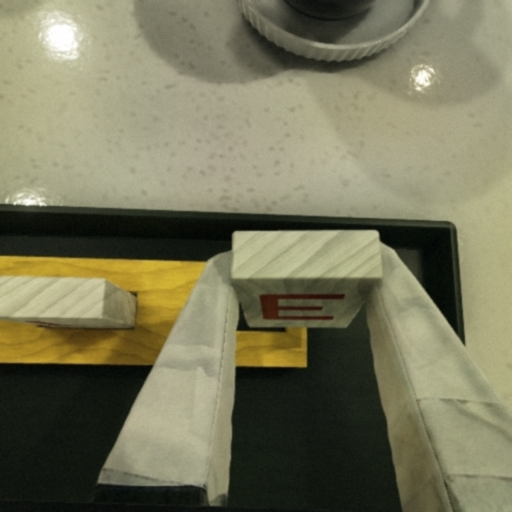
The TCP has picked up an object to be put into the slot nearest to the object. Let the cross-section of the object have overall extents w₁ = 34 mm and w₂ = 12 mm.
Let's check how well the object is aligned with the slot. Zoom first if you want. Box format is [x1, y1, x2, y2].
[110, 150, 420, 460]
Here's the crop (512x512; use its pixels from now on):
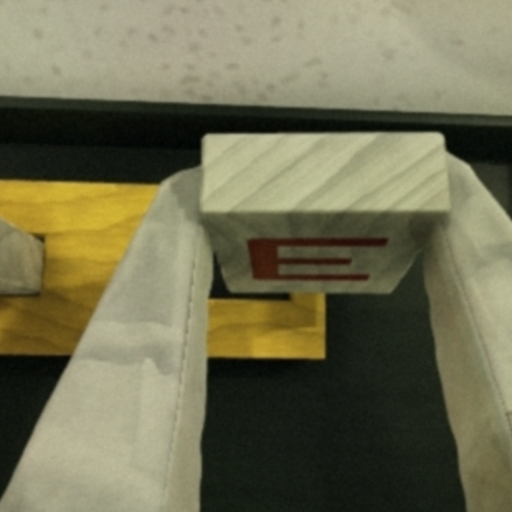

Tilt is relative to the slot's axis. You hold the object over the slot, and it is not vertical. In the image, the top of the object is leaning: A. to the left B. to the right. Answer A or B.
A

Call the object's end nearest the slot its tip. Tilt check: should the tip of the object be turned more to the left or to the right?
left

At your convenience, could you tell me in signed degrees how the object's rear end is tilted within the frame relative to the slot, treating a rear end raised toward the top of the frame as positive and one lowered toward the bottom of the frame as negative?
+8°

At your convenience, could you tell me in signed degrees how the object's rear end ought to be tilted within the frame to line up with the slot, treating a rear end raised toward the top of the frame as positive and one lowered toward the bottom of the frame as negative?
-8°

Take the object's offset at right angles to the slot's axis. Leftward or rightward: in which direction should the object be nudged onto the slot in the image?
Leftward

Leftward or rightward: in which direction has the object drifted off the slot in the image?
Rightward

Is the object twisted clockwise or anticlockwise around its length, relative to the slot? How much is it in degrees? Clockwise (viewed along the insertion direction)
0°

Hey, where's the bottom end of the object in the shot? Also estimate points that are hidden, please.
x=309, y=265

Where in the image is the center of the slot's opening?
x=215, y=269

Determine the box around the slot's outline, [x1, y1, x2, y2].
[136, 237, 291, 302]

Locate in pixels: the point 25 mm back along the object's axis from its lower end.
x=314, y=232

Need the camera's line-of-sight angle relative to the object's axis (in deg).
13

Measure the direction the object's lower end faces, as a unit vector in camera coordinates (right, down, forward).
[0.05, 0.35, 0.94]

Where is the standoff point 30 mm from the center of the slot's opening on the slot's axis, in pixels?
x=220, y=257

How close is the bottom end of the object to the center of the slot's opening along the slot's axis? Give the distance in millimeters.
Unclear from nearly end-on: roughly 7 to 25 mm. A side view would help.

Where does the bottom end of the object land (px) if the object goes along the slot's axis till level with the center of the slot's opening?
x=295, y=272

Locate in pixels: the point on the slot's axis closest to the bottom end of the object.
x=218, y=261

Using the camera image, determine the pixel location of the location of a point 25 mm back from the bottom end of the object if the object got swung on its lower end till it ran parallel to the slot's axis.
x=331, y=253
